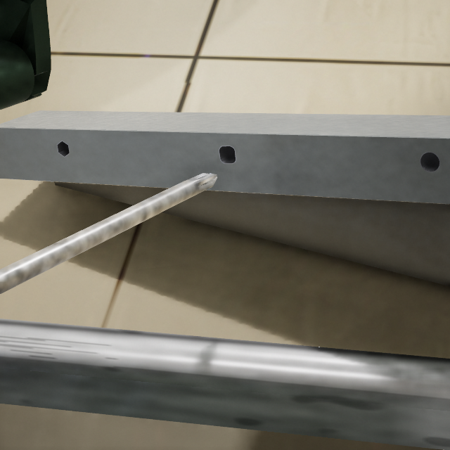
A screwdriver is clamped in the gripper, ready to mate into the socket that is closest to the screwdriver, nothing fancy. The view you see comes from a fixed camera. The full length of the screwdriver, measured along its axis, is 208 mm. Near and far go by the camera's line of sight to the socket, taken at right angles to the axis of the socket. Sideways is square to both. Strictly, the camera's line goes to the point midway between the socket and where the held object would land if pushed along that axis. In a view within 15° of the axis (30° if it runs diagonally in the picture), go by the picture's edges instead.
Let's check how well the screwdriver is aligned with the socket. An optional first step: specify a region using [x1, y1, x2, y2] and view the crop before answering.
[150, 130, 260, 240]
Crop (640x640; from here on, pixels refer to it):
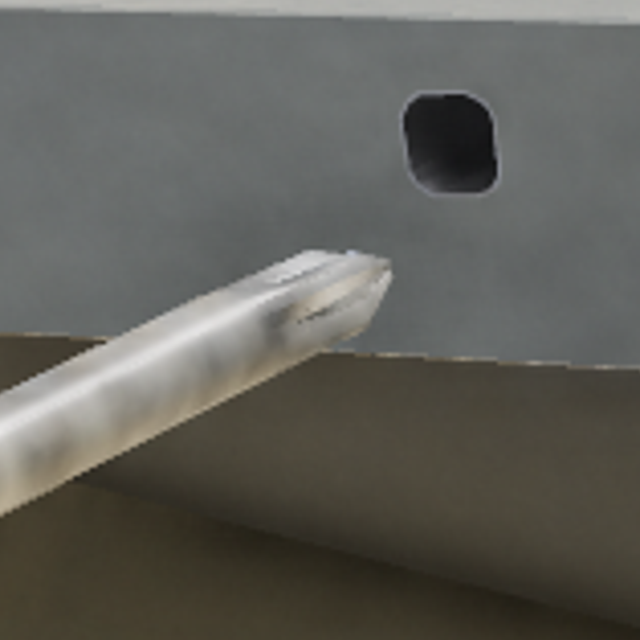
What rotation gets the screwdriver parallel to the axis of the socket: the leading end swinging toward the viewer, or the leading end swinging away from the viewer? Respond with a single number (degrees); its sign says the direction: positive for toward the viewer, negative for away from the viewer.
+1
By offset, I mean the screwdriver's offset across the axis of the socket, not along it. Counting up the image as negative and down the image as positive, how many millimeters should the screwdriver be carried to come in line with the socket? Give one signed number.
-4.5 mm
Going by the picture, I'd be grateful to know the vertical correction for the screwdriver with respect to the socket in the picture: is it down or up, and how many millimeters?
Up, 4.5 mm
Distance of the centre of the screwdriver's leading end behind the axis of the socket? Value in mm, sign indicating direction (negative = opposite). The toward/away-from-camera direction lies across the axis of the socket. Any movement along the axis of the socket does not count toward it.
-0.2
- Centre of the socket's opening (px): (451, 144)
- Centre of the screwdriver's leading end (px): (383, 268)
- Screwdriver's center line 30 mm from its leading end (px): (86, 414)
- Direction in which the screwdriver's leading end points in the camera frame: [0.51, -0.29, 0.81]
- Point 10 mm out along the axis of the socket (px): (360, 189)
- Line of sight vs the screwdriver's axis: 35 degrees
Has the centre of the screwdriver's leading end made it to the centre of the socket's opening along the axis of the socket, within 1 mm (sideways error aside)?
No
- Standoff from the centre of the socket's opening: 11.8 mm
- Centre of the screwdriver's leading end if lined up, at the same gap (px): (343, 198)
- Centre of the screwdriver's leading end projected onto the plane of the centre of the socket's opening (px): (489, 213)
